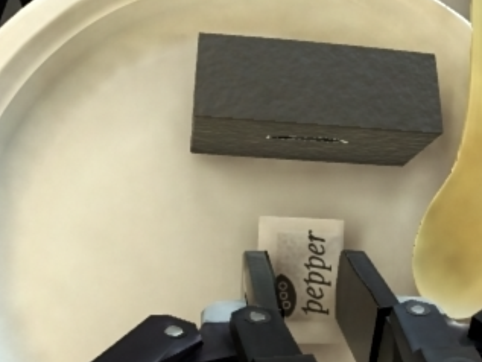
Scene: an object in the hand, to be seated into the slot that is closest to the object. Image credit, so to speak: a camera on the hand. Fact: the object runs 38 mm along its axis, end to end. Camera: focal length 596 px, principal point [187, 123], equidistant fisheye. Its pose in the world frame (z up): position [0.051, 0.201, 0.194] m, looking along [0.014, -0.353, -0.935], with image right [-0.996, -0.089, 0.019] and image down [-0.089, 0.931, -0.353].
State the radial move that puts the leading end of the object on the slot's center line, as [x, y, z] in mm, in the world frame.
[1.6, 0.0, 6.2]
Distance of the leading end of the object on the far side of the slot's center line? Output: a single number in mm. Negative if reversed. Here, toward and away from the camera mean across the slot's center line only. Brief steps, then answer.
Leading end at [302, 218], slot at [301, 138]
Gap along the axis ≈ 23.6 mm
Pushed straight in, it lands at [303, 144]
Its miss has a component of 6.7 px further from the camera
Scale that way ≈ 1.06 px/mm
Offset = 6.7 / 1.06 = 6.3 mm
Answer: 6.3
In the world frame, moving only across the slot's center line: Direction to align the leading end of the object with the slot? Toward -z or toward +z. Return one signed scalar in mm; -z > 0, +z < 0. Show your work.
Move to the right ≈ -0.4 mm, along [-0.98, -0.02, 0.20]
Move further from the camera ≈ -6.4 mm, along [-0.20, 0.00, -0.98]
z: -0.4 × 0.2 + -6.4 × -0.98 = 6.2 mm
Answer: -6.2
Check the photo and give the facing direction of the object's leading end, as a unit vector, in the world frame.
[0.02, -1.00, 0.05]
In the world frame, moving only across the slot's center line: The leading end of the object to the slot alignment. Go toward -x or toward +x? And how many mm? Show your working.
Move to the right ≈ -0.4 mm, along [-0.98, -0.02, 0.20]
Move further from the camera ≈ -6.4 mm, along [-0.20, 0.00, -0.98]
x: -0.4 × -0.98 + -6.4 × -0.2 = 1.7 mm
Answer: +x, 1.7 mm
